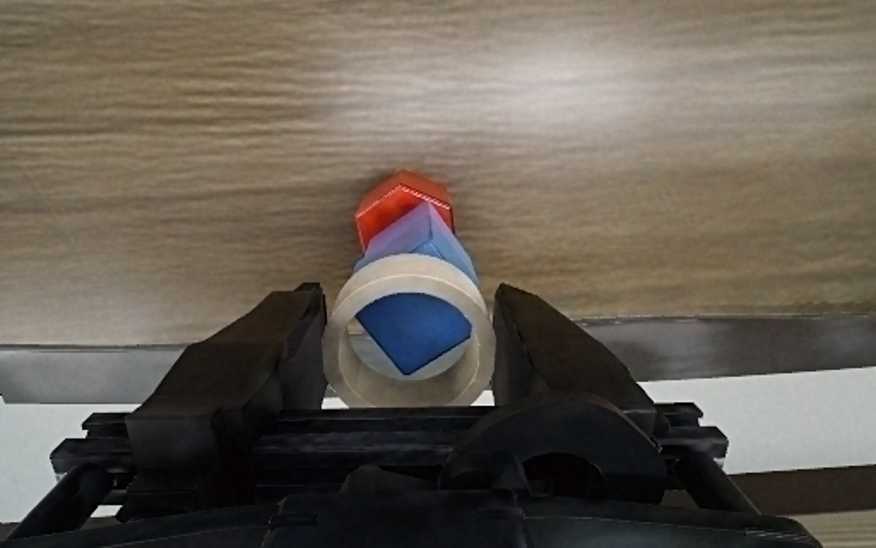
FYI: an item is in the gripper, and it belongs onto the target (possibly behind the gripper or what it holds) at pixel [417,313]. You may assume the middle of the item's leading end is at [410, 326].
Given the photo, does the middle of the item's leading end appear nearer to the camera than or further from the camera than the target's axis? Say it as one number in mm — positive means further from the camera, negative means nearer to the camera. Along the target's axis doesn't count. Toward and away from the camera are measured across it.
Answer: 2.6

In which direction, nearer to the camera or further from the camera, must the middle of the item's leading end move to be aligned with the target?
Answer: Nearer

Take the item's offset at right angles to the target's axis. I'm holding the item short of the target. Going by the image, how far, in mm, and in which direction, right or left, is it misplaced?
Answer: 1.8 mm, left

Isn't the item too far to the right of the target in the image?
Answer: No

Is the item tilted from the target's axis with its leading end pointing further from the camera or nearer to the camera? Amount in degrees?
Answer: 1° nearer

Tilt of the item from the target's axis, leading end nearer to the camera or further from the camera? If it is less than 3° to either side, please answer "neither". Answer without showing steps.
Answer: neither
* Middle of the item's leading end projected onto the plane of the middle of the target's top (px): [410, 322]
